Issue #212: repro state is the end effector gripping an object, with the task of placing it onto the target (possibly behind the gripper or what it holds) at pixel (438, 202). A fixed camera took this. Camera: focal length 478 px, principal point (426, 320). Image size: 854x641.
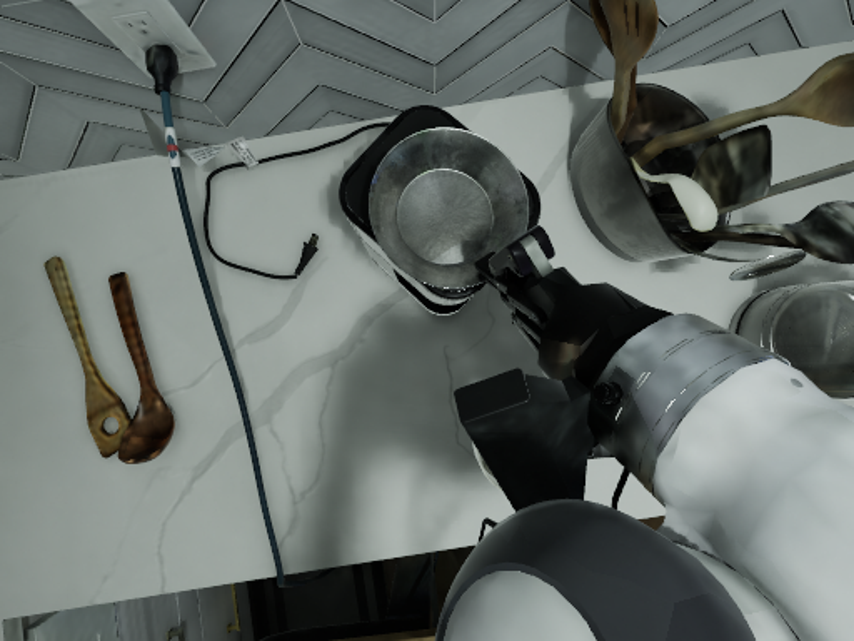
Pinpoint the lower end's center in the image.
(445, 217)
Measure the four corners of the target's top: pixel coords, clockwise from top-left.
(422, 97), (548, 204), (455, 310), (329, 200)
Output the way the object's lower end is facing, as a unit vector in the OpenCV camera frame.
[-0.10, 0.09, 0.99]
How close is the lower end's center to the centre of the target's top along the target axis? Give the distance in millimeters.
Hard to tell from this far: about 0 to 37 mm. A closer look would help.
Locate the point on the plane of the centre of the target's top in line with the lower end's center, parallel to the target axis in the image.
(444, 223)
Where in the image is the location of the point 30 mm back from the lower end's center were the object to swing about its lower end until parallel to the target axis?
(445, 207)
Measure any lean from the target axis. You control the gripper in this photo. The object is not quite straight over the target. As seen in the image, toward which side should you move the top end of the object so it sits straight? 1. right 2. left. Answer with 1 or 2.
2
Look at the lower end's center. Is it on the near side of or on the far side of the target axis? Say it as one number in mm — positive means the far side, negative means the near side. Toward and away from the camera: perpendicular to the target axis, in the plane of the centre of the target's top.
-20.1
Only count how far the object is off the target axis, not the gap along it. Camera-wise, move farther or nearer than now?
Farther
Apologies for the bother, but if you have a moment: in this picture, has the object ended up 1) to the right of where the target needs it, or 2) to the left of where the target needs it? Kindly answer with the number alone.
1
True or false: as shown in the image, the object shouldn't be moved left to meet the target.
False
